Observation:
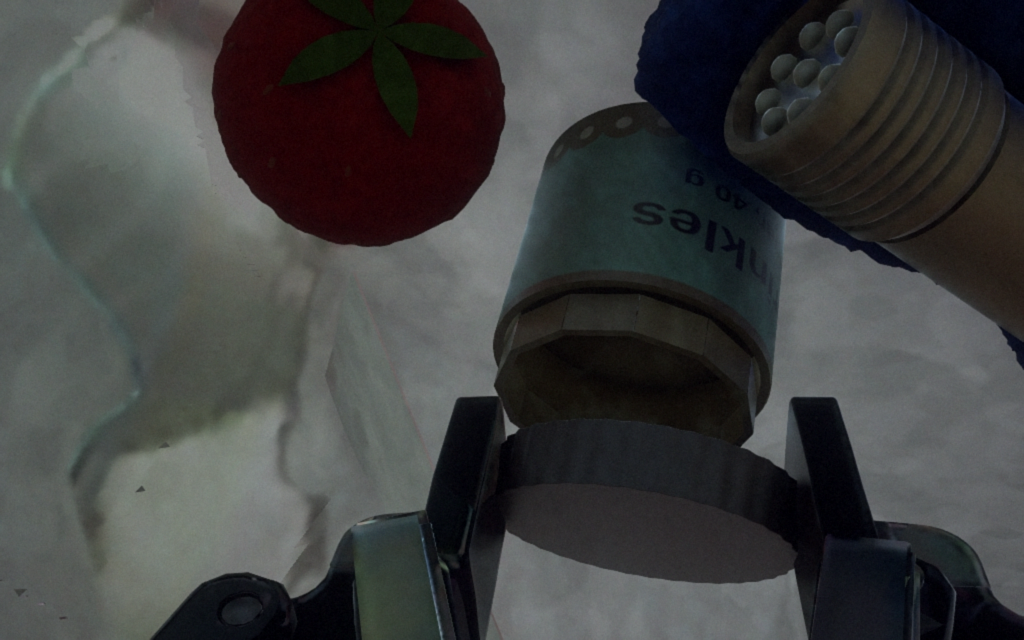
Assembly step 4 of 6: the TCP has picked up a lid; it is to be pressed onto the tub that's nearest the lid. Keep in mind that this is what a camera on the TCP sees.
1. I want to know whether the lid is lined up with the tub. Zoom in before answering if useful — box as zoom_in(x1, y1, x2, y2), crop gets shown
zoom_in(380, 120, 900, 640)
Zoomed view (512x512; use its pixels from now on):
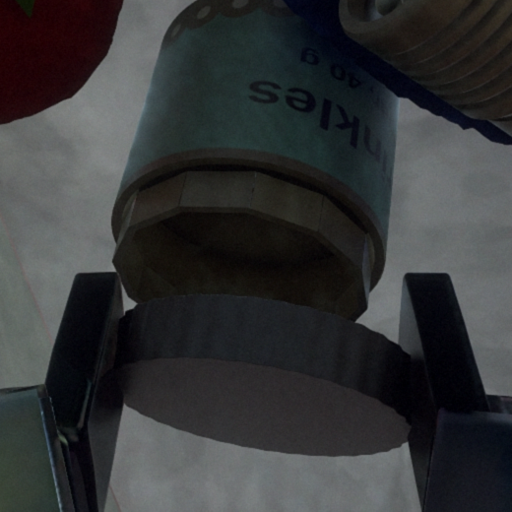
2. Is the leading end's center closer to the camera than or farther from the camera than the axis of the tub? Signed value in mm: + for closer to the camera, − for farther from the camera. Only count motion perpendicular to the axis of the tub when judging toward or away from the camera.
-4.6
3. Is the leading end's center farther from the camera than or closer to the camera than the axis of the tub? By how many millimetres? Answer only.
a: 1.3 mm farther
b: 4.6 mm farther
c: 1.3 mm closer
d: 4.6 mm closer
b
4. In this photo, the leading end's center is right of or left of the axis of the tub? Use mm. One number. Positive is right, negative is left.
6.1
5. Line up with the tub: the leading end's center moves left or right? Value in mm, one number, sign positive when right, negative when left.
-6.1
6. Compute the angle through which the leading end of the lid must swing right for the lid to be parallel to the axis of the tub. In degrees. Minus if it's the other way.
1
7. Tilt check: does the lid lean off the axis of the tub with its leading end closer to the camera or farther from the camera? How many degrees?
10 degrees closer
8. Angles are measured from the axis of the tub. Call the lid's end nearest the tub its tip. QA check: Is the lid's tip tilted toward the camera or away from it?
The tip is tilted 10° toward the camera.
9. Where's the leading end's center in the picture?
(263, 353)
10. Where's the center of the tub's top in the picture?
(237, 285)
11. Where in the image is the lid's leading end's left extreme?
(118, 327)
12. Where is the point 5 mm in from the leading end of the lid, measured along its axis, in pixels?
(259, 383)
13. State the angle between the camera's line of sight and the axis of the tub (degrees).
58
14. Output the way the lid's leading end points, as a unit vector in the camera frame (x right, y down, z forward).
[0.20, -0.88, 0.44]
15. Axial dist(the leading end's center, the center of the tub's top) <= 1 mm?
no
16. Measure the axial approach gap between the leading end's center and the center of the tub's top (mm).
9.1
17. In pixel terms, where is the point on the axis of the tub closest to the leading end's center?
(228, 332)
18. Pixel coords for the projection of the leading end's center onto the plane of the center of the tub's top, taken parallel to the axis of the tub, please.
(271, 306)
